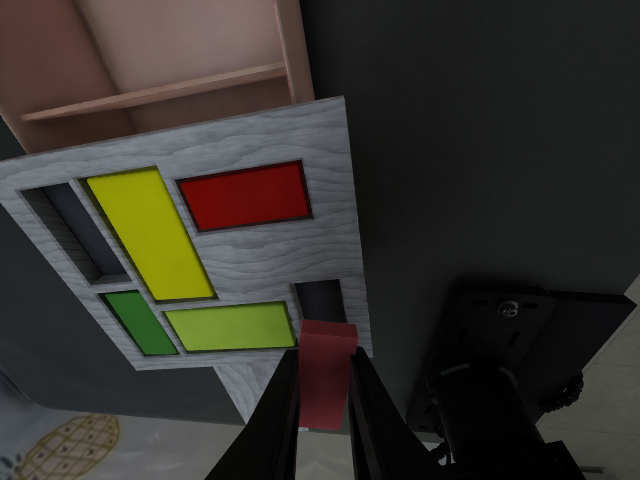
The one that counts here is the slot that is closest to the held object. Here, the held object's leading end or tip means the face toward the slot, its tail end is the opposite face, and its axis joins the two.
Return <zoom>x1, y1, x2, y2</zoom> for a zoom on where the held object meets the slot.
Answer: <zoom>180, 210, 440, 470</zoom>
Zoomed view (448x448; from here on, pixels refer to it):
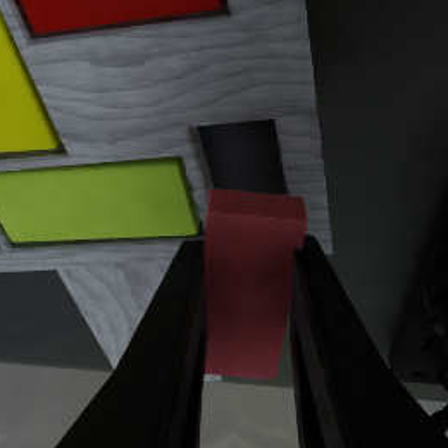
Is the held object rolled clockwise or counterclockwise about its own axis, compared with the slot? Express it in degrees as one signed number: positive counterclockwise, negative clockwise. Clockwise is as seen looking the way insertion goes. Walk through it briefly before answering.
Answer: Across its leading end, its midline runs from [200, 270] to [288, 277]
Matched to the slot, that would run from [201, 279] to [288, 268]
So it's rolled about 16° clockwise
So: -16
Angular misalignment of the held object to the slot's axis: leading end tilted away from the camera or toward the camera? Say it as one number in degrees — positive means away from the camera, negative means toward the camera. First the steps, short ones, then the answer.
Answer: If it were straight, the held object would be seen about 56° from end-on
It's seen about 45° from end-on
Its tail end leans 56 - 45 = 11° toward the camera, so its leading end points away from the camera
So: +11
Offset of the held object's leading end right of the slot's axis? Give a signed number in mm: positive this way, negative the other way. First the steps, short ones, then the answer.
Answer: Leading end at [244, 273], slot at [245, 191]
Gap along the axis ≈ 25.0 mm
Pushed straight in, it lands at [249, 186]
Its miss has a component of 3.8 px right
Scale that way ≈ 3.8 px/mm
Offset = 3.8 / 3.8 = 1.0 mm
So: +1.0
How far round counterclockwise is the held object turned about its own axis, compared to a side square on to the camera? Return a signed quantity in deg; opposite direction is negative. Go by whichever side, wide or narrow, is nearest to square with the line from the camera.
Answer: -7
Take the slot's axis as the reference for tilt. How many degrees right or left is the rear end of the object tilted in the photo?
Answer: 3° right.
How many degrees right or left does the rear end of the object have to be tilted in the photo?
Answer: 3° left.
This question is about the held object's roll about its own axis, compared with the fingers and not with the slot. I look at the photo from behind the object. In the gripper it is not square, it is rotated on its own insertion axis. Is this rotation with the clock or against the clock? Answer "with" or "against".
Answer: with
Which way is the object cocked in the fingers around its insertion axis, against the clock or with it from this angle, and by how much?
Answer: With the clock, 7°
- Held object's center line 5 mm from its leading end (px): [244, 292]
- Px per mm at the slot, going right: 3.8
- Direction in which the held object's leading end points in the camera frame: [0.00, -0.34, 0.94]
